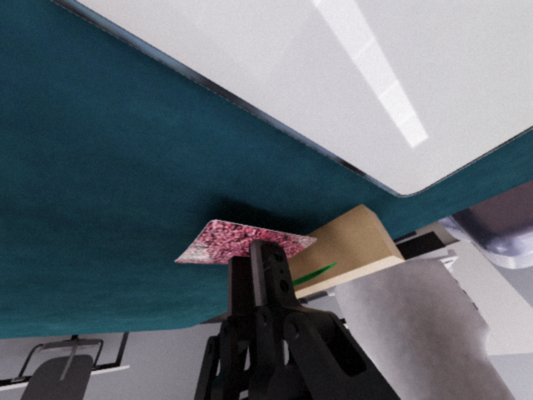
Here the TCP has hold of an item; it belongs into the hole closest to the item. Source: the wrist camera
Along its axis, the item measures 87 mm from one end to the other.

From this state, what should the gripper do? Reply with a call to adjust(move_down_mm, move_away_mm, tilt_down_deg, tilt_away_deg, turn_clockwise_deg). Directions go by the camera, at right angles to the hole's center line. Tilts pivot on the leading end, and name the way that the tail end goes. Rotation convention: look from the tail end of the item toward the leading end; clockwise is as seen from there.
adjust(19.3, -1.4, -6, 0, 0)
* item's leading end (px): [293, 254]
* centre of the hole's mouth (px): [301, 280]
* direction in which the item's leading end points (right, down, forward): [0.76, 0.24, 0.60]
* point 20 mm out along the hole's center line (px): [285, 278]
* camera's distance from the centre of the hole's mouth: 17.1 cm
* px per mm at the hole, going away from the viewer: 0.9
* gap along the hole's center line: 12.9 mm
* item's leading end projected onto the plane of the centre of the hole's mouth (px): [302, 256]
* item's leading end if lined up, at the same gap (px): [291, 279]
